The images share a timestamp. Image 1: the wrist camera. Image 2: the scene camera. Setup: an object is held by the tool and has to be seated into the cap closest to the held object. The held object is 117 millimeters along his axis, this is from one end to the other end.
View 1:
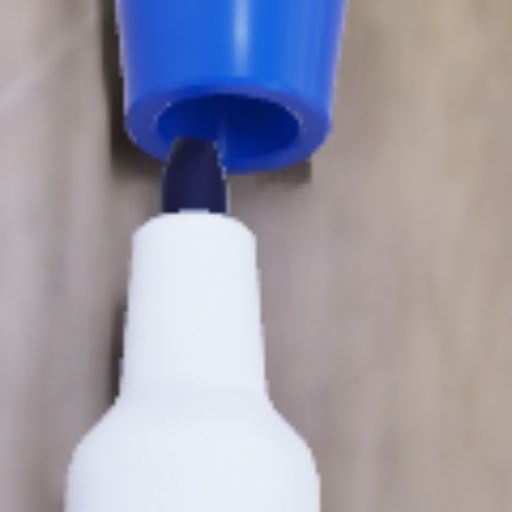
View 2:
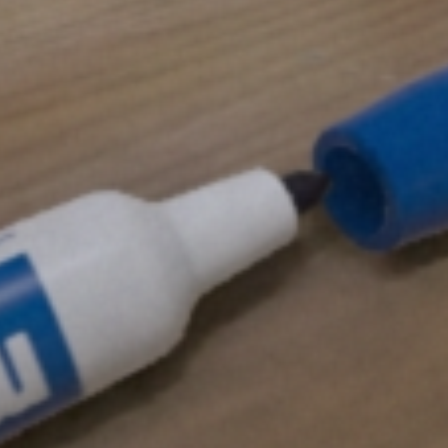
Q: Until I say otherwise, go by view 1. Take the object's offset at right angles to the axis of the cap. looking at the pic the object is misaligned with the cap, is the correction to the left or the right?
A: to the right
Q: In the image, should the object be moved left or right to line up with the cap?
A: Right
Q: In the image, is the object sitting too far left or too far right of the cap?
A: Left
